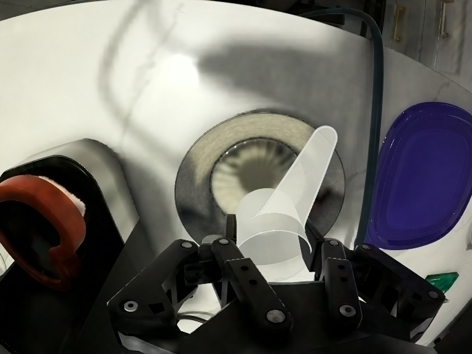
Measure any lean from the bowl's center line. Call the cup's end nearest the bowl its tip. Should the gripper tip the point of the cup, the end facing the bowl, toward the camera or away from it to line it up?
Away from it
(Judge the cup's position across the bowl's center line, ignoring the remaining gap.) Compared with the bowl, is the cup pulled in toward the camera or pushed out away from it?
Pushed out
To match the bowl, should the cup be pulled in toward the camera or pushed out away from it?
Pulled in
